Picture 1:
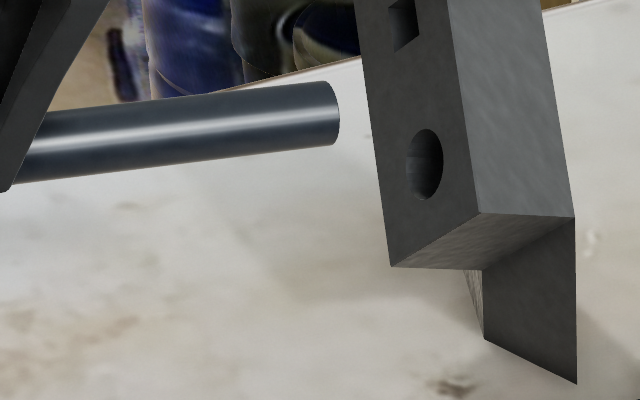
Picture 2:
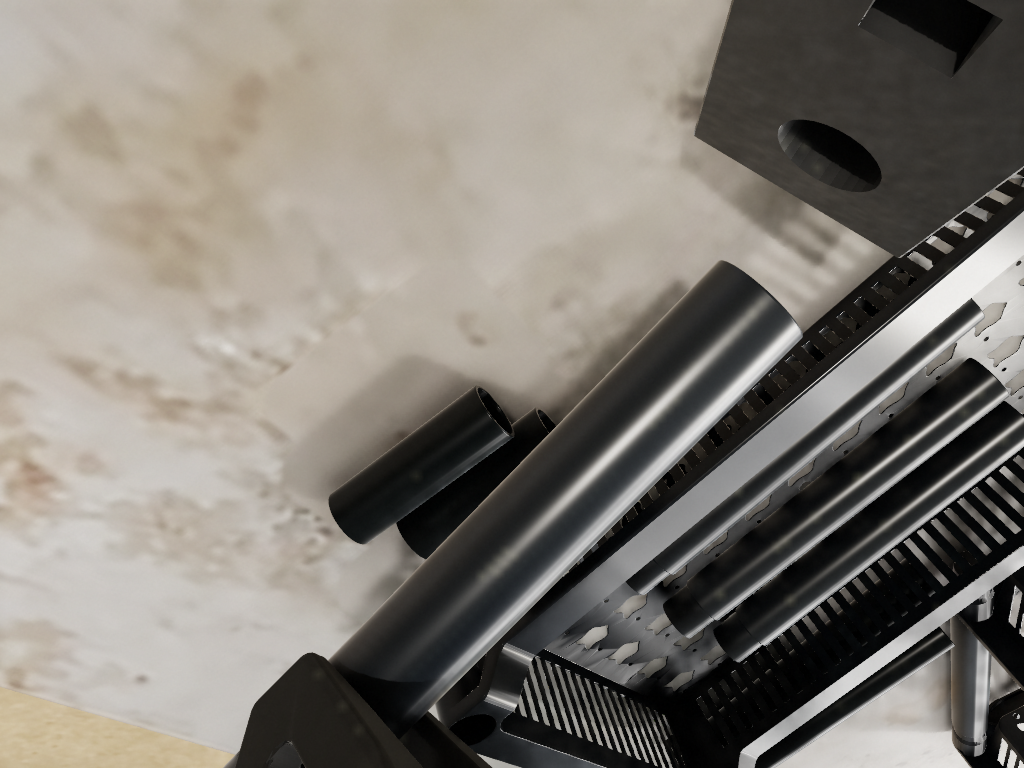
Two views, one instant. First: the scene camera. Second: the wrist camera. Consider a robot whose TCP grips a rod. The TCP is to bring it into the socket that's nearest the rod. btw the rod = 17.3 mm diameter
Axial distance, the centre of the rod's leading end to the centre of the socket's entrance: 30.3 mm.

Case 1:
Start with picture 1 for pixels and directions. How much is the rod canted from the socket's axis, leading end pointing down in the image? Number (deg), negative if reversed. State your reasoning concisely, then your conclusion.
Leading end at (327, 112)
50 mm back along its center line: (148, 134)
If it were straight, that would be at (157, 101)
The difference has a component of 33.6 px down in the image
At about 3.91 px/mm, that's 33.6 / 3.91 = 8.6 mm
Its back end leans asin(8.6 / 50) = 10° that way, so its leading end points up in the image
Answer: -10

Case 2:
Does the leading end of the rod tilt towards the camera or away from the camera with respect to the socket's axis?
towards

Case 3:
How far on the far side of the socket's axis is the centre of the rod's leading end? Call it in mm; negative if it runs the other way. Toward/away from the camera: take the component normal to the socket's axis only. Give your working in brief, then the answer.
Picture 1: leading end at (327, 112), socket at (424, 164)
Picture 2: leading end at (760, 298), socket at (828, 157)
Let g be the gap along the axis, d the offset away from picture 1's camera, and s the offset downward in picture 1
s ≈ -12.0 mm
In picture 1 it looks 26.4 mm out along the axis: 0.85 g + 0.53 d + 0.01 s = 26.4
In picture 2 it looks 3.4 mm across the axis (right is positive): -0.92 d - 0.39 s = 3.4
Solving: g = 30.3 mm, d = 1.4 mm
Answer: 1.4

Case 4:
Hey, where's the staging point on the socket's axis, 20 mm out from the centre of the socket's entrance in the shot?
(360, 160)

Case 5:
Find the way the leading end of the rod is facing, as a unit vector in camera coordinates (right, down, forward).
[0.92, -0.12, 0.37]

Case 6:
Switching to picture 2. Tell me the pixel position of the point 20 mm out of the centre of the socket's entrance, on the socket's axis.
(763, 253)

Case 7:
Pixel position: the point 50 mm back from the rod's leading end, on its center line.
(535, 525)

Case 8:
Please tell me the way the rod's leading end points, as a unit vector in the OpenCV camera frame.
[0.69, -0.72, -0.10]

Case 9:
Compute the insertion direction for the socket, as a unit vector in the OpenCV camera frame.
[0.56, -0.82, 0.04]

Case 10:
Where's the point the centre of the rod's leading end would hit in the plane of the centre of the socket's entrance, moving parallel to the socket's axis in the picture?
(867, 138)

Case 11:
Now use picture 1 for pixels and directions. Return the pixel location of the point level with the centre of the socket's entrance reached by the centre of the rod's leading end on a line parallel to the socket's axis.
(424, 119)
